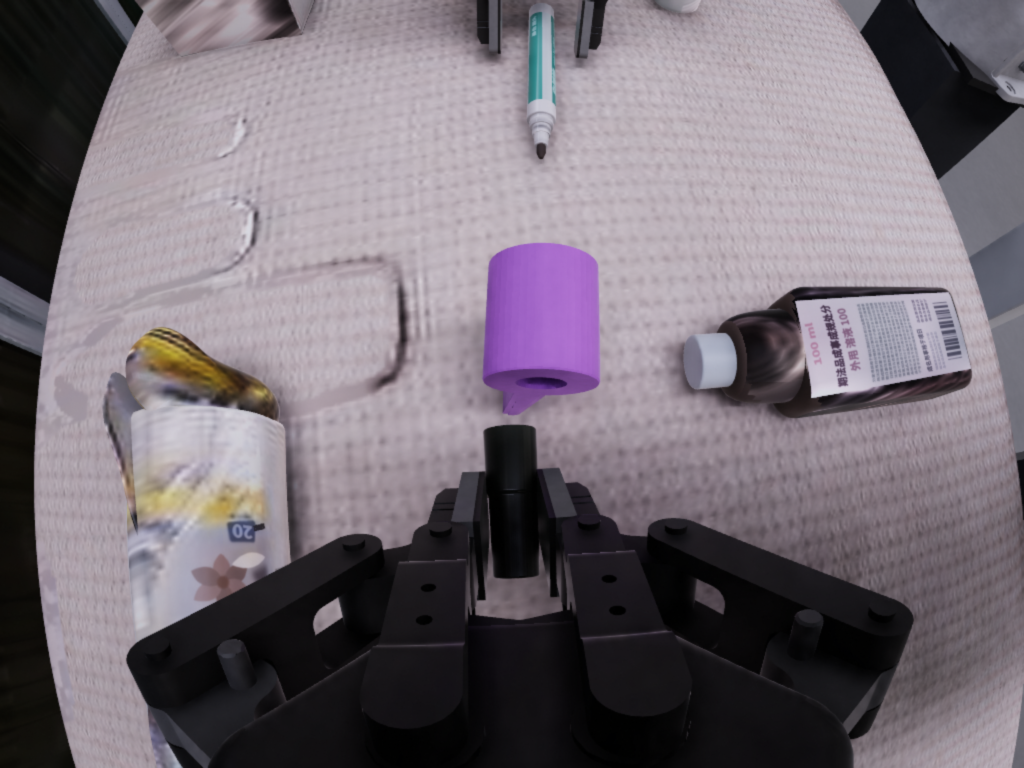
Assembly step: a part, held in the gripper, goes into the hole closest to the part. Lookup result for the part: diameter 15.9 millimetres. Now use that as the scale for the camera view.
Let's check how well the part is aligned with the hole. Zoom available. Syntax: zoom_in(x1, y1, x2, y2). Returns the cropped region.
zoom_in(360, 250, 720, 610)
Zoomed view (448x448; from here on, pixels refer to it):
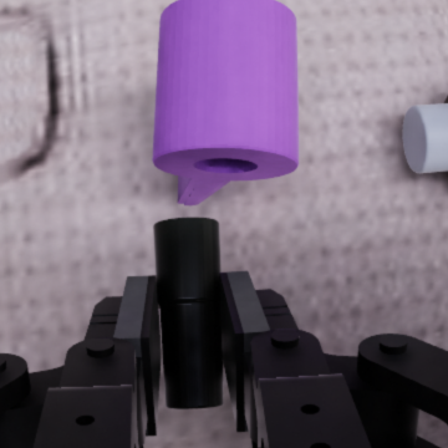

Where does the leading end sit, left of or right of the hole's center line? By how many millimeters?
9.4 mm left

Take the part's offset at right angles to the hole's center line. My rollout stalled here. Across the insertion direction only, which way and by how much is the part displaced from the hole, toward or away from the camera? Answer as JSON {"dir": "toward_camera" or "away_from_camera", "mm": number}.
{"dir": "toward_camera", "mm": 7.2}

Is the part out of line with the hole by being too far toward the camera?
Yes

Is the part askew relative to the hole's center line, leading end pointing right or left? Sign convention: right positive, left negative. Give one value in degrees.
-5

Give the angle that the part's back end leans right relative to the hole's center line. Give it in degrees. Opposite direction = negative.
5

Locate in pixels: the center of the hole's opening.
(225, 166)

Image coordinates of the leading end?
(186, 223)

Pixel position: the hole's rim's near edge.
(226, 158)

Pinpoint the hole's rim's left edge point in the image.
(193, 165)

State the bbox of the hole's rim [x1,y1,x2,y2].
[193, 158, 257, 173]

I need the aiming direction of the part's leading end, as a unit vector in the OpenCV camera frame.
[-0.05, -0.96, 0.28]

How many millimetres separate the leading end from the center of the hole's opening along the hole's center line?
16.2 mm

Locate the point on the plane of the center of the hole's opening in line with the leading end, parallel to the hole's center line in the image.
(188, 158)

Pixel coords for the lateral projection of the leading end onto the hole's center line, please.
(224, 228)
